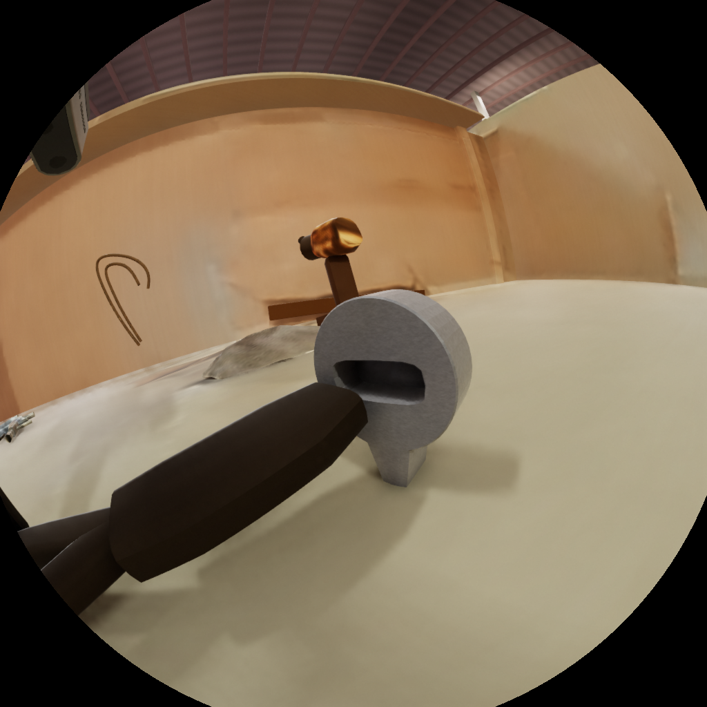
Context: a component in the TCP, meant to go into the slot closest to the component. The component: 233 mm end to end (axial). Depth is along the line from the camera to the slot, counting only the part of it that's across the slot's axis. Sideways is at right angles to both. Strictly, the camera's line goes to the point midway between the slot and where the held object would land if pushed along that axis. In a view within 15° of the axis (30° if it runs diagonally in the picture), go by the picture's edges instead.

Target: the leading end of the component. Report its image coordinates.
(337, 401)
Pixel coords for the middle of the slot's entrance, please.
(374, 381)
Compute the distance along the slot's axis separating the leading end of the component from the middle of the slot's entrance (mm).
4.2 mm
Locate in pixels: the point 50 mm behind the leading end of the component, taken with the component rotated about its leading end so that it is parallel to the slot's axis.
(211, 483)
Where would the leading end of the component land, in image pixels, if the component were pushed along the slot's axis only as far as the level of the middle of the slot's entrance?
(344, 396)
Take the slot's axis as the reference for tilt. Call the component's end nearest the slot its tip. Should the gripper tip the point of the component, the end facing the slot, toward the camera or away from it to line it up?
Away from it
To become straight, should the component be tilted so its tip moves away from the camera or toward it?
It should be tilted so its tip moves away from the camera.
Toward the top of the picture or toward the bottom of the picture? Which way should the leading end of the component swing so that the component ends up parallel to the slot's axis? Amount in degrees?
0°
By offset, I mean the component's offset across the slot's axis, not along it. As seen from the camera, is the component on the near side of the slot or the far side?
far
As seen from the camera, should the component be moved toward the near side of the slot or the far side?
near
